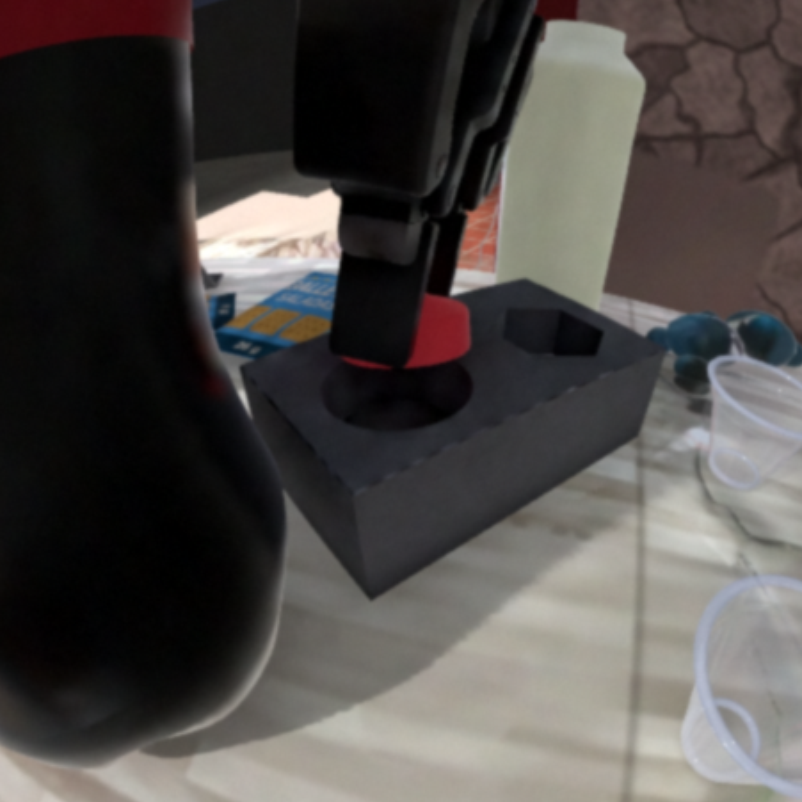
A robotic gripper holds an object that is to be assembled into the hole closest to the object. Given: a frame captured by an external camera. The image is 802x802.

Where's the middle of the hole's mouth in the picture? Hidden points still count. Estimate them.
[396, 384]
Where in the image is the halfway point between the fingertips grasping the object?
[390, 333]
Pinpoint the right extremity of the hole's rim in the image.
[472, 381]
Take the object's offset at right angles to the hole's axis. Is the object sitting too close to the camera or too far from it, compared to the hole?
Too far
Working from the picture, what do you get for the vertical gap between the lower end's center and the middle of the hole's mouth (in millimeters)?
3.9 mm
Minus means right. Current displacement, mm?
-2.7 mm
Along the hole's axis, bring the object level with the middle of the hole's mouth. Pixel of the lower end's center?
[405, 357]
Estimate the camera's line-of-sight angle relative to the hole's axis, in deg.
58 deg
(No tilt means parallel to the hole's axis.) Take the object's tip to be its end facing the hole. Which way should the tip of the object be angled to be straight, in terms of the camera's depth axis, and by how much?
Away from the camera, 11°
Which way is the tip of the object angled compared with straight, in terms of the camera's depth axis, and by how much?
Toward the camera, 11°
